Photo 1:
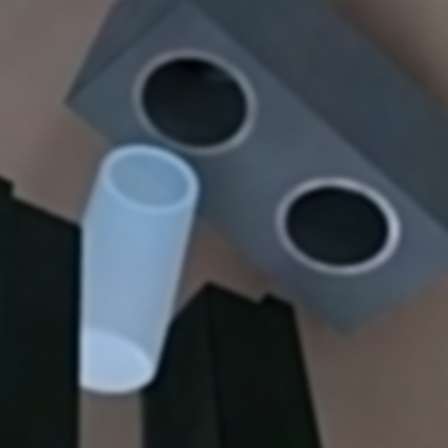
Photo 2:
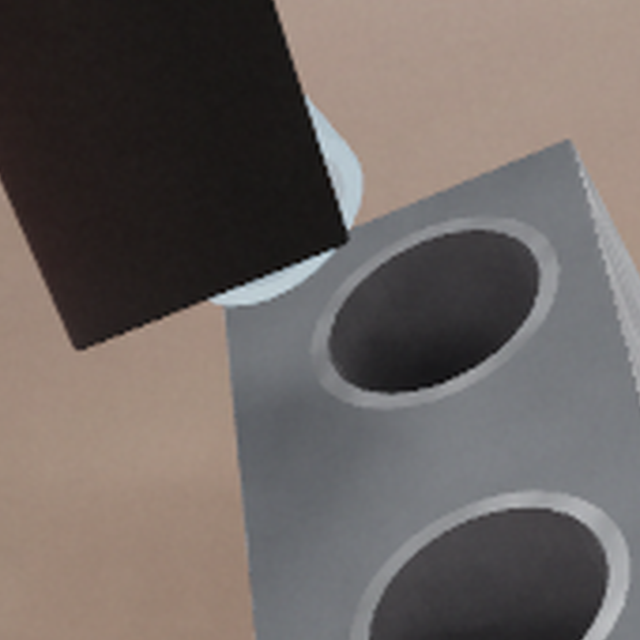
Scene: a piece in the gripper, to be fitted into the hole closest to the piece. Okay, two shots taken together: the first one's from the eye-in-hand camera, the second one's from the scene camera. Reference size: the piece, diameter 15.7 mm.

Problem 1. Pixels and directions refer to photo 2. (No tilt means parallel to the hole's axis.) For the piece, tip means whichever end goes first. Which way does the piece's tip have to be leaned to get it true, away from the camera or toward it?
Toward

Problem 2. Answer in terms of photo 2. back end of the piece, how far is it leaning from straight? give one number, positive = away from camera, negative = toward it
-5°

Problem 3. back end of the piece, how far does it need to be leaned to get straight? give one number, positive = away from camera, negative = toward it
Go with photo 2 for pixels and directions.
+5°

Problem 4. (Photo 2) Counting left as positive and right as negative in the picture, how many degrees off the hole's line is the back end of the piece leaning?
9°

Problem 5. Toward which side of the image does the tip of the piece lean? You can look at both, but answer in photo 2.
Right

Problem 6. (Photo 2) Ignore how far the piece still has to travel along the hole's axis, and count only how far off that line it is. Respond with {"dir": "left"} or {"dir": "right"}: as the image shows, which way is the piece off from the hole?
{"dir": "left"}

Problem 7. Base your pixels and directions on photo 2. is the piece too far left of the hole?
yes

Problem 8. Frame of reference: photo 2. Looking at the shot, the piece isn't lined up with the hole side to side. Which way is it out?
Left
